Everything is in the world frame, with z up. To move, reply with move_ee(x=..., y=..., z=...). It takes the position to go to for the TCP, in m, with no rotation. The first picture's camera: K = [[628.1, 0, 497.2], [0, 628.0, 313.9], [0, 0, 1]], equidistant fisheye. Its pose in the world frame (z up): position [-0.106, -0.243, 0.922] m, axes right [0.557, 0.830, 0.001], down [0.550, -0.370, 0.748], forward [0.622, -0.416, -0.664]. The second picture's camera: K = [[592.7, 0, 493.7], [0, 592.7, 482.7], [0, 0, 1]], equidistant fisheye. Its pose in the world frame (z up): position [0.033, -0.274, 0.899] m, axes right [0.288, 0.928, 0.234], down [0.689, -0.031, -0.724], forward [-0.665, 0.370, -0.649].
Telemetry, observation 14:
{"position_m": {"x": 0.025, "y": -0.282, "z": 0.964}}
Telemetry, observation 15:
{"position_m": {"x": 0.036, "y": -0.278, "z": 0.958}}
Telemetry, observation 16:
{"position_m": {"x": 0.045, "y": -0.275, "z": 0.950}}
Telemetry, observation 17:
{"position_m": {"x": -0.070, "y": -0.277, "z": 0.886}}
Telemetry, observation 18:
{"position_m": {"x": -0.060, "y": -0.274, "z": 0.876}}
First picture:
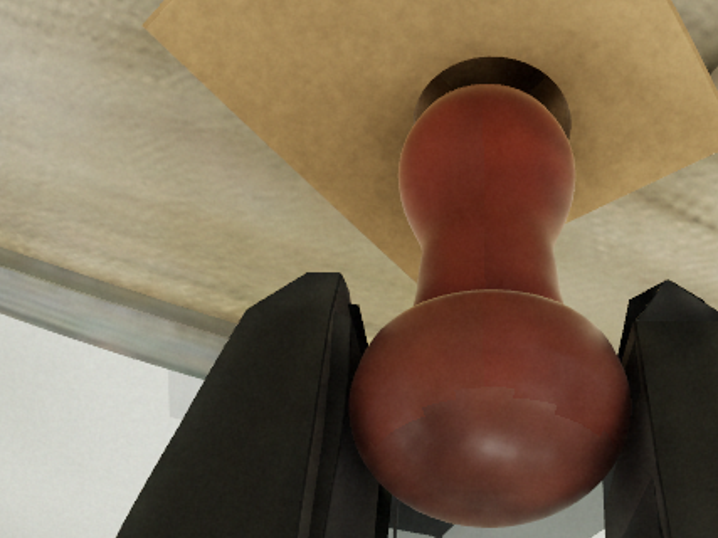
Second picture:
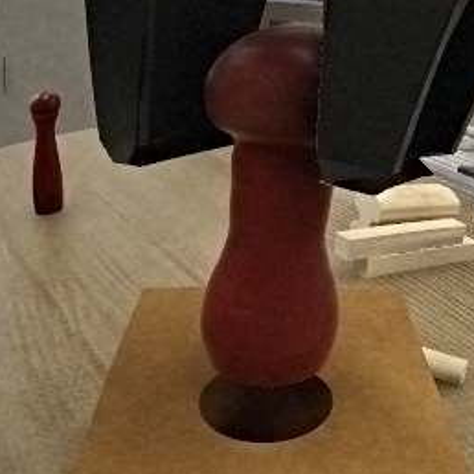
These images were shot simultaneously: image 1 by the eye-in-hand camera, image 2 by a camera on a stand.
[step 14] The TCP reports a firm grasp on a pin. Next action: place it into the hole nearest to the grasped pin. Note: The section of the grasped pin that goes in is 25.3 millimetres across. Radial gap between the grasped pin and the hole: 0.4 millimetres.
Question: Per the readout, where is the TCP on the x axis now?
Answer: -0.060 m
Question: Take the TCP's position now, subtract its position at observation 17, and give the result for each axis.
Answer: {"x": 0.010, "y": 0.003, "z": -0.010}
